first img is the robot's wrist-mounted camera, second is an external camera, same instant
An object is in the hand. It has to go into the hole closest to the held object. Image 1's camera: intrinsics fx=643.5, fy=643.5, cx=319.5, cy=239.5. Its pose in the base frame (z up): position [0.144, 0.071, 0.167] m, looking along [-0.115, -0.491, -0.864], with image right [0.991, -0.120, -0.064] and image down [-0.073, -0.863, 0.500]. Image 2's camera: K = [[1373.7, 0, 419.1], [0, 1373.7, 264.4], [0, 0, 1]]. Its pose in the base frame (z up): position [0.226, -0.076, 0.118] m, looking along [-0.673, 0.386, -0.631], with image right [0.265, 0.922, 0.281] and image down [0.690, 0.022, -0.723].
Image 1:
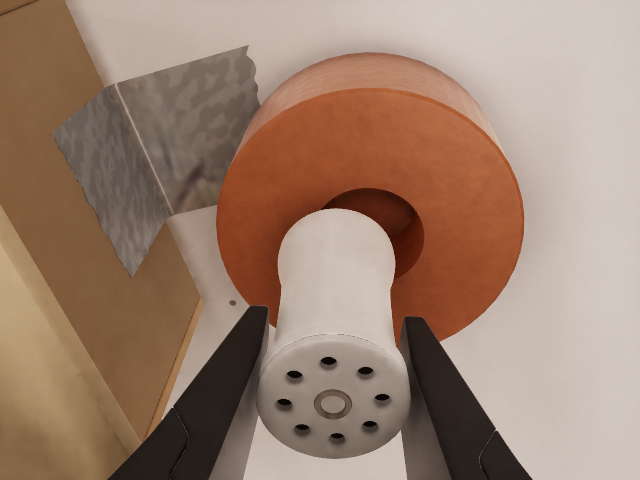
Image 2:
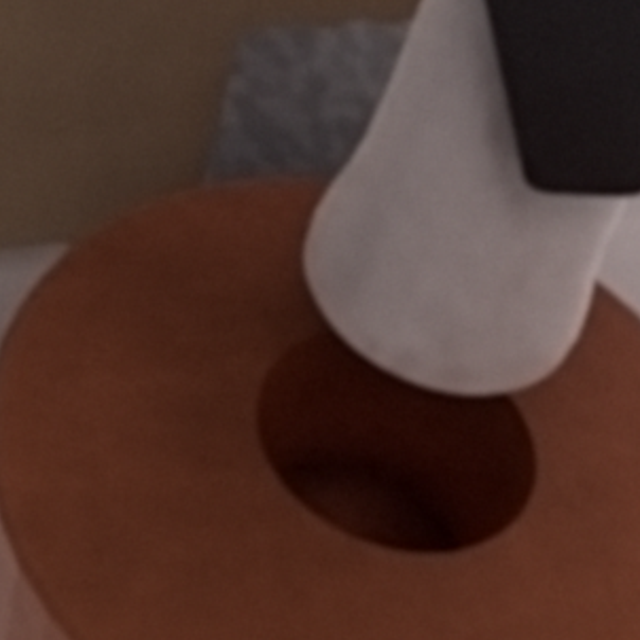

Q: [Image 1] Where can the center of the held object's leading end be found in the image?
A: (336,257)
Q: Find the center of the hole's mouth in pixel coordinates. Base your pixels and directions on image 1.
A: (367,238)
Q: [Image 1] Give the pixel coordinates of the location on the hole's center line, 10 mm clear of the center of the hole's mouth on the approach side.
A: (367,257)
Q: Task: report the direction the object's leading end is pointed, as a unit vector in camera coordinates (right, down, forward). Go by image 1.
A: [0.03, -0.47, 0.88]
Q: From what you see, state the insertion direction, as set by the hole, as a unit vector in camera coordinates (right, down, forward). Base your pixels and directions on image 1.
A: [0.06, -0.50, 0.86]
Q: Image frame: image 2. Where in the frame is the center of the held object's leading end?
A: (437,292)
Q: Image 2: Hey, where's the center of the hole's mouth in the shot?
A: (399,431)
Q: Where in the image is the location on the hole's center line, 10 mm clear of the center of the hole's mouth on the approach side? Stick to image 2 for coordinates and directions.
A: (425,369)
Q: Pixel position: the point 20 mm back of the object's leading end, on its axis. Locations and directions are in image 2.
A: (503,152)
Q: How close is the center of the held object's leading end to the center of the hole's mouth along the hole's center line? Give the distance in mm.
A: 14 mm
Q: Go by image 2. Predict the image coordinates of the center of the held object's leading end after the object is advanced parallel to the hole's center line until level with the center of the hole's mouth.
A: (402,377)
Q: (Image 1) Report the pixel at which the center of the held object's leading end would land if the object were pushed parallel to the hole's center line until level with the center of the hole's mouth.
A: (338,232)
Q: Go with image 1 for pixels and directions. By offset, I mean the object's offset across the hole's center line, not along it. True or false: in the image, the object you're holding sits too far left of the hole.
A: True
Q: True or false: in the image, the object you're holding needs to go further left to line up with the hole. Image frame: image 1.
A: False
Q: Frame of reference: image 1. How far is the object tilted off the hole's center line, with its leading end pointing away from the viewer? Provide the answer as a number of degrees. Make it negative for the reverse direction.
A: 2
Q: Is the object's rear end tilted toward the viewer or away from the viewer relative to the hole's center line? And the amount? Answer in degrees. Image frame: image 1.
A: Toward, 2 degrees
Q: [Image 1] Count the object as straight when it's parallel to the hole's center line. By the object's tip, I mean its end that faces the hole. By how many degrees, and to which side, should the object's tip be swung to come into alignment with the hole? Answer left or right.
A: 2 degrees, right
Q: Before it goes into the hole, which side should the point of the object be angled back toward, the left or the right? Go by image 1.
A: It should be angled back toward the right.
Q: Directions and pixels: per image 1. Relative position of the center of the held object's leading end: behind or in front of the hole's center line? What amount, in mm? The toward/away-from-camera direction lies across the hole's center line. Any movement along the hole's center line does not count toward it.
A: In front, 2 mm
